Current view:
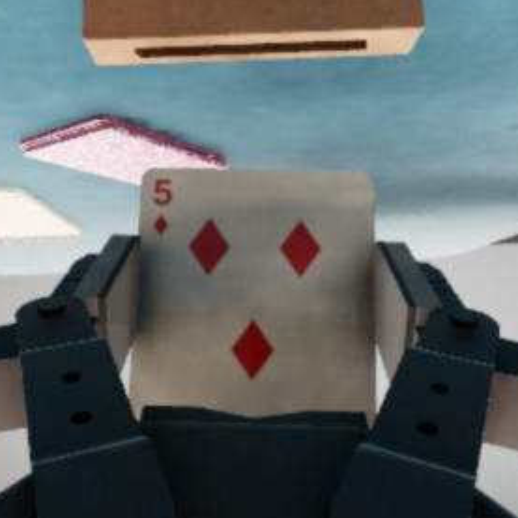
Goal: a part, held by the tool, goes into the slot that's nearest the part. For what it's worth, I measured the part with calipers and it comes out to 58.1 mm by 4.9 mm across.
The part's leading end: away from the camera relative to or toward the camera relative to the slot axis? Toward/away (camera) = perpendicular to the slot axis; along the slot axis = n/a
Away
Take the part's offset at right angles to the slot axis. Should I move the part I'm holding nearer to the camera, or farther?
I should move it nearer.
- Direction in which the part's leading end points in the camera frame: [0.03, -0.98, 0.20]
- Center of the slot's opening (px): [252, 48]
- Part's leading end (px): [258, 170]
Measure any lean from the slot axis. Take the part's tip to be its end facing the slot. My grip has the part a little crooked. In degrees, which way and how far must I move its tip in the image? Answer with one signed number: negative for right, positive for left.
4°
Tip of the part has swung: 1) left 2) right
2
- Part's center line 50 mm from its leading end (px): [254, 376]
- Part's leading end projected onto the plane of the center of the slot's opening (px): [253, 58]
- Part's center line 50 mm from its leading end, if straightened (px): [268, 376]
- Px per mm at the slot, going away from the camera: 1.8
